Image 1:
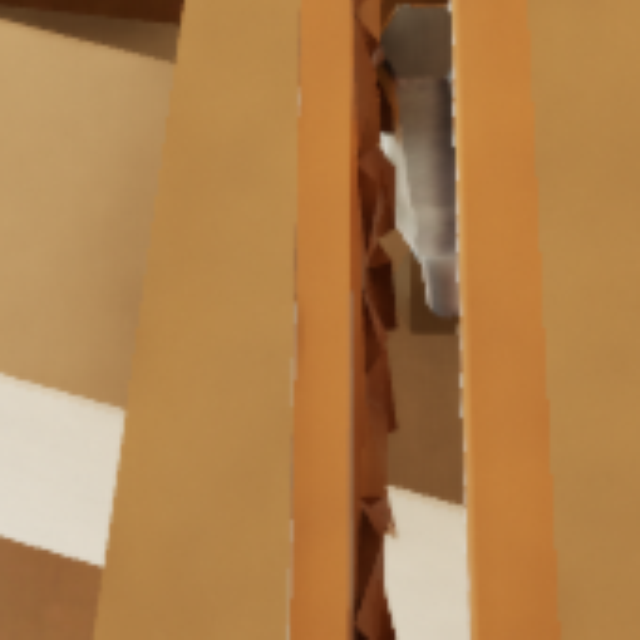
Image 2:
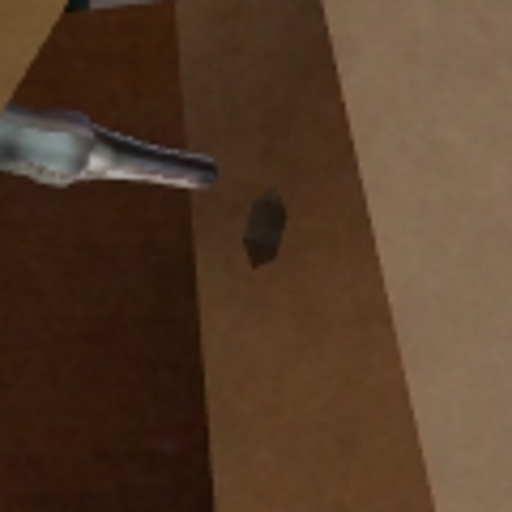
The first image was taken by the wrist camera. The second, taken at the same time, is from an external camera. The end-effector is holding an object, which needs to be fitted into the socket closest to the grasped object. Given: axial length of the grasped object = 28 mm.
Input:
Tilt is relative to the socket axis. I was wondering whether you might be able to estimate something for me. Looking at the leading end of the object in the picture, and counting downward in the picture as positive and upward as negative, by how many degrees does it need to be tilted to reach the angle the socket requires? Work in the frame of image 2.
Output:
+3°

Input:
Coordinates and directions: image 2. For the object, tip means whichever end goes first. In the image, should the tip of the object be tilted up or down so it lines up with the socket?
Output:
down

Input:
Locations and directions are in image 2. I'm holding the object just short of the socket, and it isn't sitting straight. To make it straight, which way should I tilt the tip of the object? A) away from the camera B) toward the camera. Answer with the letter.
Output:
B

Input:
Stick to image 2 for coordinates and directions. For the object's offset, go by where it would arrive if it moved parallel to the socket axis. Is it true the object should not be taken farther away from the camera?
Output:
No

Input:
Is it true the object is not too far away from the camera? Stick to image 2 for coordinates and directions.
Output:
Yes

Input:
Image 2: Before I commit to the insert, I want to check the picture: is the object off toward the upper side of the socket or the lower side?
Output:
It's off toward the upper side in the picture.

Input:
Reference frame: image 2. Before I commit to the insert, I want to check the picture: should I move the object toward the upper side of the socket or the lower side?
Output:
Move it toward the lower side in the picture.
